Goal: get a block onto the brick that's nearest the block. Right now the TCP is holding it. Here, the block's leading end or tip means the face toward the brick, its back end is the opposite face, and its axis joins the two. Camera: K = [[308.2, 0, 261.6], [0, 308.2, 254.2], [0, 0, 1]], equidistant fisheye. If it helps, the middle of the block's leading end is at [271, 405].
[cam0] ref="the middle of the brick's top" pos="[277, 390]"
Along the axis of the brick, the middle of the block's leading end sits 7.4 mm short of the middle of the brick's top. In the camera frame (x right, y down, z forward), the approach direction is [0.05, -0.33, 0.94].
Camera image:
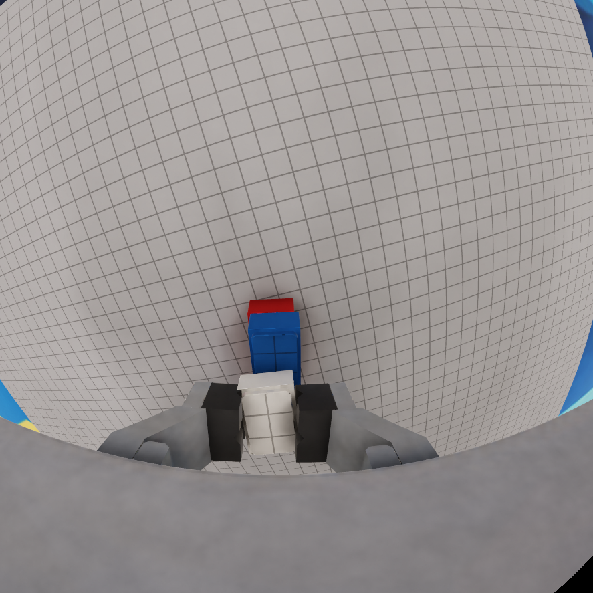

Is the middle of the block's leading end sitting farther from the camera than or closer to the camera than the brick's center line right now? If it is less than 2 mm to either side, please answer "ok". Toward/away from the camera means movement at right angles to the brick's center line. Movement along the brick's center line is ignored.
ok

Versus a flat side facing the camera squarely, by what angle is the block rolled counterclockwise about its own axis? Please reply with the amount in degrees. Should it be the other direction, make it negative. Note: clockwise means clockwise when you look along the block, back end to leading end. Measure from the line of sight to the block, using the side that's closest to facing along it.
9

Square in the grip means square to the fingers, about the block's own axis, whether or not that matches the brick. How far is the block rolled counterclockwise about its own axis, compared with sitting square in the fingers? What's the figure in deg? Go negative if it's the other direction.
8

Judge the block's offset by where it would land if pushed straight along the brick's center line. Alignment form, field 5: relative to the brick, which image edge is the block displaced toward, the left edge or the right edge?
Left edge

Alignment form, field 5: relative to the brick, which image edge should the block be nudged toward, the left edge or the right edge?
Right edge

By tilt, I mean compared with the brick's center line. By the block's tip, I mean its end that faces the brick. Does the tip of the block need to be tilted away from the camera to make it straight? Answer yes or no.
no

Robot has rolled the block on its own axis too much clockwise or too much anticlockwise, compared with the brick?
anticlockwise
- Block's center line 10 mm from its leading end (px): [270, 422]
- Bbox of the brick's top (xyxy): [250, 333, 298, 432]
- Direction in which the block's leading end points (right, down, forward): [0.04, -0.05, 1.00]
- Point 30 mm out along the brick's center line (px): [275, 466]
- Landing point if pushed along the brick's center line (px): [271, 389]
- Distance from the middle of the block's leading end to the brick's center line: 1.9 mm
